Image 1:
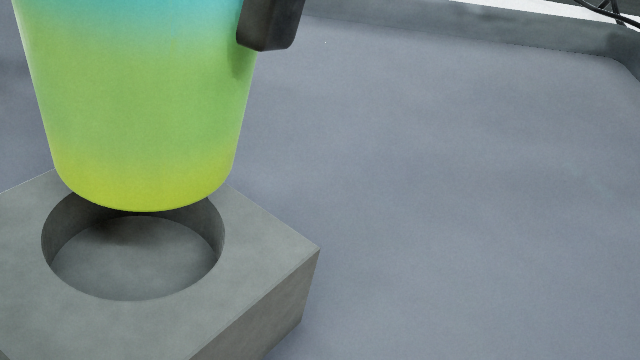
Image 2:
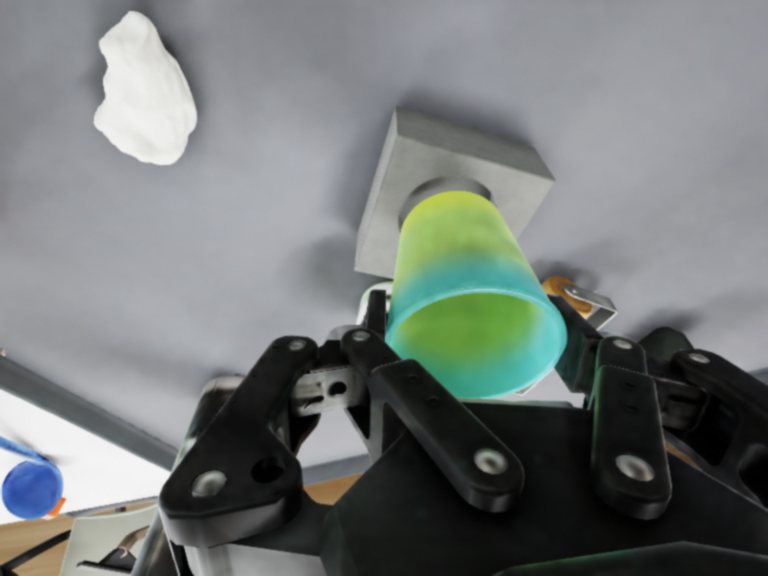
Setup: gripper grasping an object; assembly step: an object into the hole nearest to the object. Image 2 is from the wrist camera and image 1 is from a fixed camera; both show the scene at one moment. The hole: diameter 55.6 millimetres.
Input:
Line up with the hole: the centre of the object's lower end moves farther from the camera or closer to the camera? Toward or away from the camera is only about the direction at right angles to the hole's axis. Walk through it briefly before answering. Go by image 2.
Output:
Image 2: leading end at (451, 234), hole at (447, 220)
Image 1: leading end at (146, 158), hole at (136, 231)
Let g be the gap along the axis, d the offset away from image 2's camera, and s the offset to the right in image 2
s ≈ 0.6 mm
In image 2 it looks 7.2 mm out along the axis: 0.57 g + 0.82 d = 7.2
In image 1 it looks 21.8 mm out along the axis: 0.7 g - 0.68 d - 0.22 s = 21.8
Solving: g = 23.8 mm, d = -7.8 mm
=> Farther
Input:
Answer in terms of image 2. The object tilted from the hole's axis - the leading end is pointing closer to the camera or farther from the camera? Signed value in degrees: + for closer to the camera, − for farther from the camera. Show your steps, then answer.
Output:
If it were straight, the object would be seen about 36° from end-on
It's seen about 36° from end-on
Its tail end leans 36 - 36 = 0°
=> 0
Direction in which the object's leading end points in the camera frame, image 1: [-0.17, 0.77, 0.62]
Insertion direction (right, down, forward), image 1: [-0.18, 0.76, 0.62]
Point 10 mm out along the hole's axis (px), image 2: (449, 231)
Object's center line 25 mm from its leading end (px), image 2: (456, 266)
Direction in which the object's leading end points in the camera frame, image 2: [0.03, -0.68, 0.73]
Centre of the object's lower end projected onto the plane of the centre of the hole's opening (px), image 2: (446, 209)
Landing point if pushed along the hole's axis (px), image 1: (146, 215)
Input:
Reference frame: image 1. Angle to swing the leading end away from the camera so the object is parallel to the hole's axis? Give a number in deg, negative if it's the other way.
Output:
1
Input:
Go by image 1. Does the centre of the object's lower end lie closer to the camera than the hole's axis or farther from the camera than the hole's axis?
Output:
Farther
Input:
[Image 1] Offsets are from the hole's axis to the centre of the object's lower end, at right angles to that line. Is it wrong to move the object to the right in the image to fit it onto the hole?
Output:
Yes
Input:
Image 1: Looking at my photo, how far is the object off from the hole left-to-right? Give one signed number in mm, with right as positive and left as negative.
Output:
+2.9 mm
